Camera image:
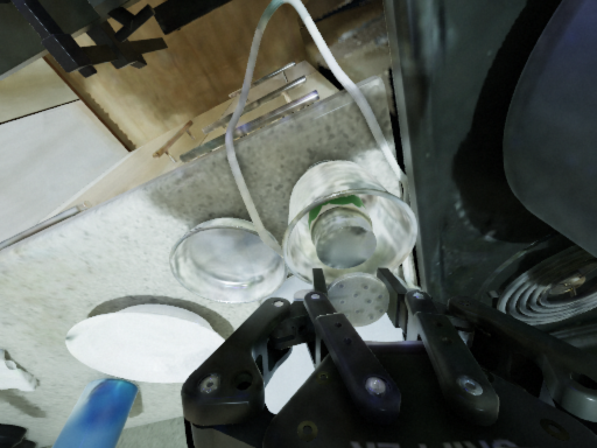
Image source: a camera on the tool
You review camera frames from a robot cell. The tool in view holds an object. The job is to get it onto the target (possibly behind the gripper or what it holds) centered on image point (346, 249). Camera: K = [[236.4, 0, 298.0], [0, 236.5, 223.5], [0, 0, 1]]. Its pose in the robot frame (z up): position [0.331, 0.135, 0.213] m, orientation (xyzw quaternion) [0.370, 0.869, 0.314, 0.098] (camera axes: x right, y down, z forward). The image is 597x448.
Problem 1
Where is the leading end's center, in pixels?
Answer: (355, 298)

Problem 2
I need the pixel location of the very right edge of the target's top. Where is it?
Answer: (377, 241)

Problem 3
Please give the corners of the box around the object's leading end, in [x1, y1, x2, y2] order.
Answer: [323, 271, 387, 322]

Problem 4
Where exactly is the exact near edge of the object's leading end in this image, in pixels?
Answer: (347, 272)

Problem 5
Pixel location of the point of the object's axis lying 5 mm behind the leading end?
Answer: (357, 303)

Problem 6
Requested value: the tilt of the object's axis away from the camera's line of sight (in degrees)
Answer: 41

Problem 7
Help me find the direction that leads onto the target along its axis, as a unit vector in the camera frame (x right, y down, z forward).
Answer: [-0.06, -0.62, 0.78]

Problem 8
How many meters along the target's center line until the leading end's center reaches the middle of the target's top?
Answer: 0.028 m

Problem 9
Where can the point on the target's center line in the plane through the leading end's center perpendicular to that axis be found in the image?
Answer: (357, 284)

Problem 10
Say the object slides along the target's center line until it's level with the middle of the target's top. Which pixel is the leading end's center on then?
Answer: (345, 263)

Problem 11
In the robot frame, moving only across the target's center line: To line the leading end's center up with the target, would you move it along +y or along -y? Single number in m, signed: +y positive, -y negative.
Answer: -0.010

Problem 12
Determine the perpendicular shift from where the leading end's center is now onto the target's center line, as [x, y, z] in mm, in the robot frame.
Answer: [-9.0, -10.2, 0.0]

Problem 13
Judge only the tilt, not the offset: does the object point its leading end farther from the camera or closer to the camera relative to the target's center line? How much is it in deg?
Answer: 16° farther

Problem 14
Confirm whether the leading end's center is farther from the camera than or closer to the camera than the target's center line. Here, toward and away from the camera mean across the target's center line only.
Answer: farther

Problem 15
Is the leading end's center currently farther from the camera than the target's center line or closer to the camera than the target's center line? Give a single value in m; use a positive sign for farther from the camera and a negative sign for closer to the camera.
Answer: 0.013

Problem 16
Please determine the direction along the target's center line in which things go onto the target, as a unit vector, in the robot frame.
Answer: [0.00, 0.00, -1.00]

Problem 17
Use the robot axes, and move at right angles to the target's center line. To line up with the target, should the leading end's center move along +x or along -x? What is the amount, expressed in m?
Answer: 0.009 m -x

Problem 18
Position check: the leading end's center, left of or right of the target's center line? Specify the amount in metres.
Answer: 0.004 m left

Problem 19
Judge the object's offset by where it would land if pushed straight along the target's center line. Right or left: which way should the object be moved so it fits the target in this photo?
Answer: right
